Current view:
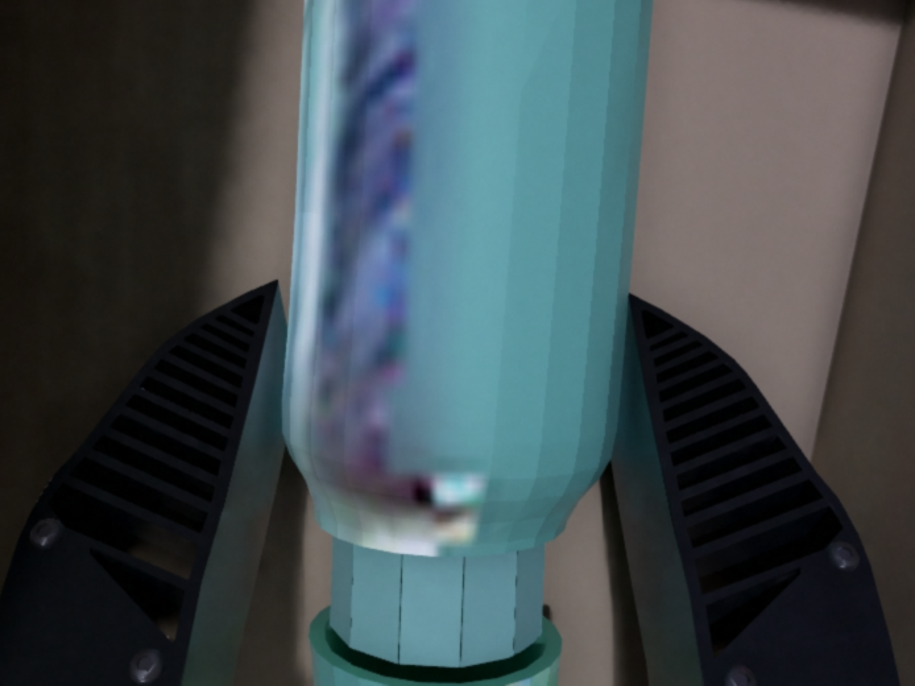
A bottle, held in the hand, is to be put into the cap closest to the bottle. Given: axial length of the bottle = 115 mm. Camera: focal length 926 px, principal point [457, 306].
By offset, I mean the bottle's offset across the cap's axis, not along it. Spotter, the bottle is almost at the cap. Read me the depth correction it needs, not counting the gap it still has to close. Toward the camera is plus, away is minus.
+2 mm
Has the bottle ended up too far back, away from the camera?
Yes
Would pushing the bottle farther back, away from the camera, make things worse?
Yes
